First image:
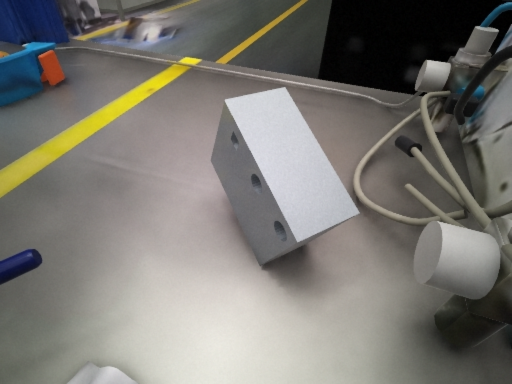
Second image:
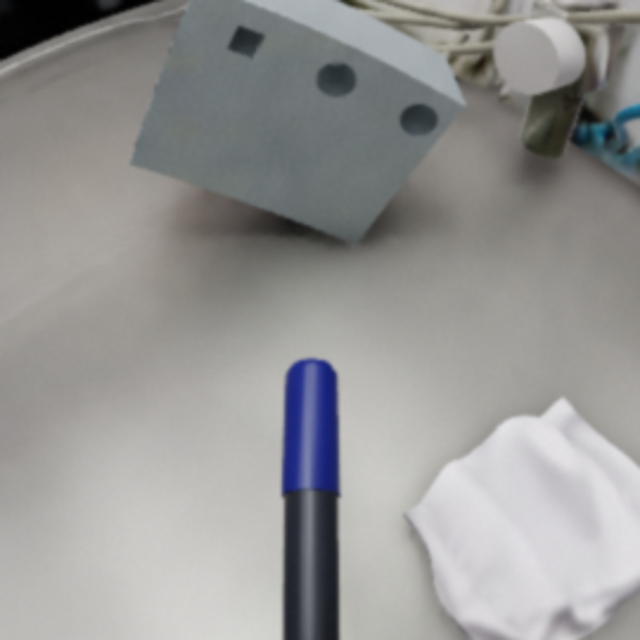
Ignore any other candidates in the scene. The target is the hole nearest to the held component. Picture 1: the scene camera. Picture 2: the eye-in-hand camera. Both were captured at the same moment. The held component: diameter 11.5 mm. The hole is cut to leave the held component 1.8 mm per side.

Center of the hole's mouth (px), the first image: (256, 184)
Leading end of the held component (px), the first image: (37, 256)
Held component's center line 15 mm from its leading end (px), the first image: (6, 270)
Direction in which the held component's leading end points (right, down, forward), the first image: [0.86, -0.43, 0.29]
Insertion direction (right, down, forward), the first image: [0.87, -0.31, 0.39]
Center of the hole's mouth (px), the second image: (336, 79)
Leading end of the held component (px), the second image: (311, 368)
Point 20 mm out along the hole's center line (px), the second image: (337, 102)
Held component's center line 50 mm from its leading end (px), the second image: (311, 609)
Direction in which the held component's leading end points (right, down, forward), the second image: [-0.01, -0.93, 0.37]
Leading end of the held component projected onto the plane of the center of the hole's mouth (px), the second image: (318, 87)
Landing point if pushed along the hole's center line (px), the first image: (251, 182)

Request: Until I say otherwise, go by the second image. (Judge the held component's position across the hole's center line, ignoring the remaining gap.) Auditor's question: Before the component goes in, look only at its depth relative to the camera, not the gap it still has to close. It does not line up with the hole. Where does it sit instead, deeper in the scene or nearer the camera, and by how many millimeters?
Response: Deeper in the scene, 3.3 mm

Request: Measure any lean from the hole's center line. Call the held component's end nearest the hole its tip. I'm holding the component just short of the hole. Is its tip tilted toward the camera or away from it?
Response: Toward the camera.

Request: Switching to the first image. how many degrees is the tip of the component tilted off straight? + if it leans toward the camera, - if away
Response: +6°

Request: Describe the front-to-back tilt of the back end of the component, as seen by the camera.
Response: Leaning away from the camera

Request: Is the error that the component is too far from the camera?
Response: Yes

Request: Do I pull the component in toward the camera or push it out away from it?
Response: Pull it in toward the camera, 7.0 mm.
